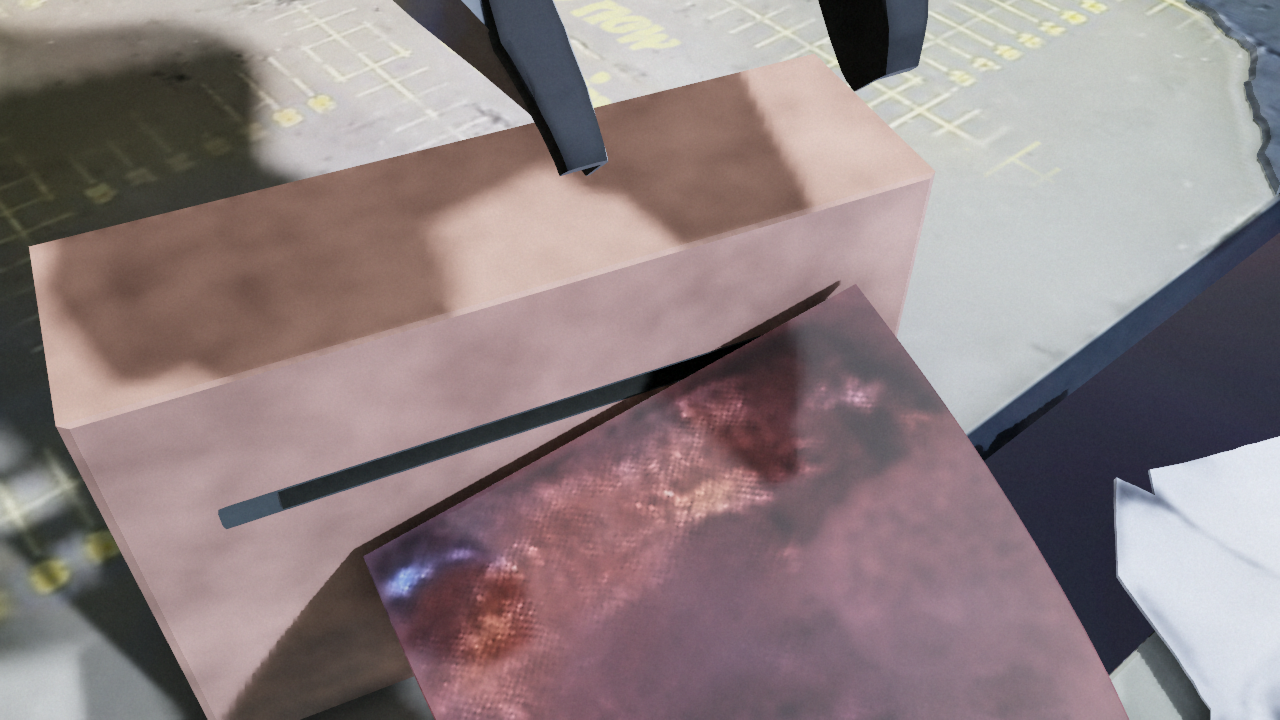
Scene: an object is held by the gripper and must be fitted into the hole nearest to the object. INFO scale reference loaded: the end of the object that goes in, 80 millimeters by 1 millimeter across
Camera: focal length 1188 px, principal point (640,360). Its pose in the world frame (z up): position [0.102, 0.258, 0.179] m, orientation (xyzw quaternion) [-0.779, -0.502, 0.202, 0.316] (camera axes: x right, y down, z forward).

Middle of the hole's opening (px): (572,405)
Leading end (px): (613,418)
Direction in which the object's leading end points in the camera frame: [-0.41, -0.65, 0.64]
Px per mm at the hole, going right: 7.1
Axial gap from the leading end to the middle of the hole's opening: 2.3 mm
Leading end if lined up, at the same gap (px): (578,417)
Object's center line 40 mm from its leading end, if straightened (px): (745,644)
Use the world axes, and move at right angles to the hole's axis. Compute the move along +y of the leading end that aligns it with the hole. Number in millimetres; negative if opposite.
-5.3
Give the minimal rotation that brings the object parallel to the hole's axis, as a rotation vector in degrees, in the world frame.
[0, 0, 0]
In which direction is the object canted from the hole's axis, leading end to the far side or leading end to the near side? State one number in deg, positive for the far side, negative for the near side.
0
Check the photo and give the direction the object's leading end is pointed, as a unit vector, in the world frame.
[-1.00, 0.00, -0.01]
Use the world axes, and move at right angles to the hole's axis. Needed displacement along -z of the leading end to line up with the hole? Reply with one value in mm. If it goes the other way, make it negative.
-2.7
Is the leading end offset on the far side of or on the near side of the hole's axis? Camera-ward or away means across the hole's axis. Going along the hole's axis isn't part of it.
Far side
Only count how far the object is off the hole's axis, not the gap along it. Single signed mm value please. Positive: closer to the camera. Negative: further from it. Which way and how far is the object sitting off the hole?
-4.2
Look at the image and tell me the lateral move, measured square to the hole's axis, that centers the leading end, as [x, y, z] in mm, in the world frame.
[0.0, -5.3, 2.7]
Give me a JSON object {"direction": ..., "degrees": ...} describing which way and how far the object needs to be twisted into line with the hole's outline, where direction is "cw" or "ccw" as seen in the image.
{"direction": "cw", "degrees": 17}
